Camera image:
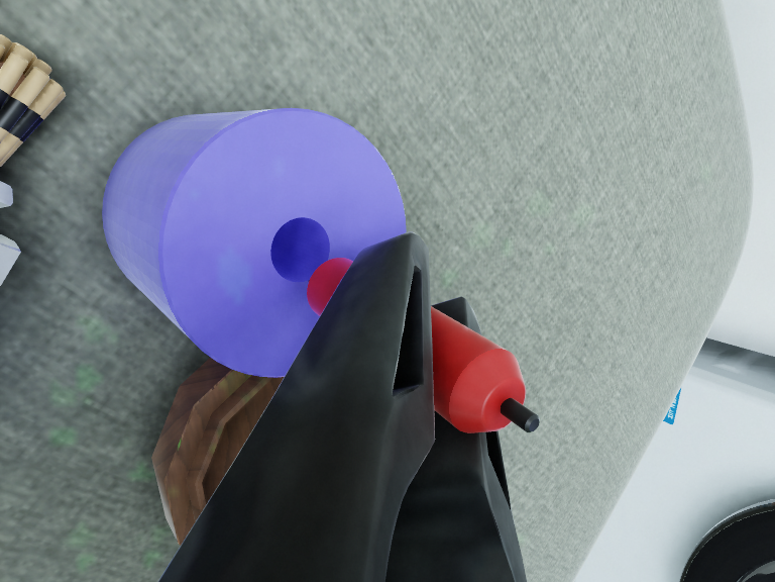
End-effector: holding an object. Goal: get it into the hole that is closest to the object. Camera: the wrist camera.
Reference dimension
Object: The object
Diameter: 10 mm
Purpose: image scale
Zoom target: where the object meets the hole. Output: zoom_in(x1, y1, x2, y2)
zoom_in(150, 150, 500, 500)
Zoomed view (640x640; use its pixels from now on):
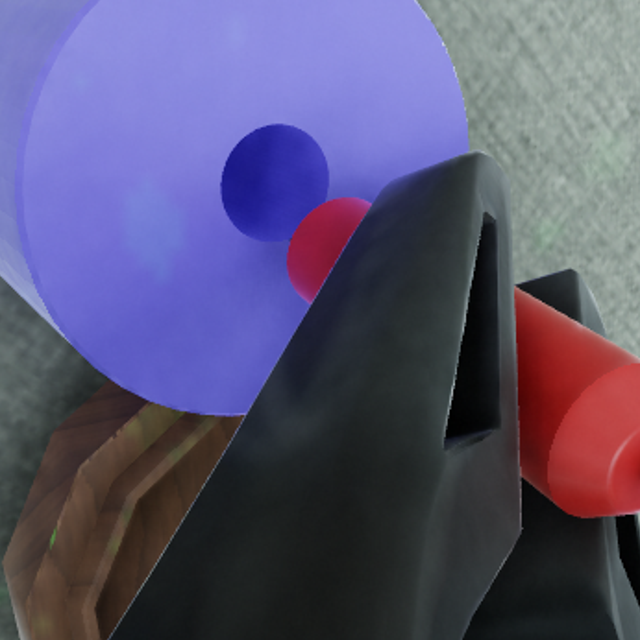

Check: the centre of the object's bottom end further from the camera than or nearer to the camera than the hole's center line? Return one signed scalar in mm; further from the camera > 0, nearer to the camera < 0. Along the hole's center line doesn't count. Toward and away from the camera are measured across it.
3.3

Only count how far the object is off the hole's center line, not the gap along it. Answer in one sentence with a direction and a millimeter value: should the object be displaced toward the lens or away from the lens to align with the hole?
It should be displaced 3.3 mm toward the lens.

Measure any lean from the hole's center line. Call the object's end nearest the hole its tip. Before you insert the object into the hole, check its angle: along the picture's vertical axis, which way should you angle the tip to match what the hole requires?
Down

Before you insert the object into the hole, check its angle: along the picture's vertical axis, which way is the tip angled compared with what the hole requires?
Up

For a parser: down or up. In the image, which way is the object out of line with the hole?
down

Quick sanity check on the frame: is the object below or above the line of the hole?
Below

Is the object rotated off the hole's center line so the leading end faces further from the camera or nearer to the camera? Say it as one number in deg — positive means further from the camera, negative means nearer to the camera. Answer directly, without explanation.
0
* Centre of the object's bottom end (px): (338, 252)
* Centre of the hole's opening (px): (276, 183)
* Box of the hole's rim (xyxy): [220, 124, 328, 242]
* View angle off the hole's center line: 29°
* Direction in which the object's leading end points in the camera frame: [-0.54, -0.32, 0.78]
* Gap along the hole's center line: 8.7 mm
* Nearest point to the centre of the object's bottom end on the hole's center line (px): (324, 201)
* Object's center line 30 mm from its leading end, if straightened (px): (583, 359)
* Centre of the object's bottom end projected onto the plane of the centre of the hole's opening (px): (291, 231)
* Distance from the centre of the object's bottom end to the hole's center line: 4.8 mm
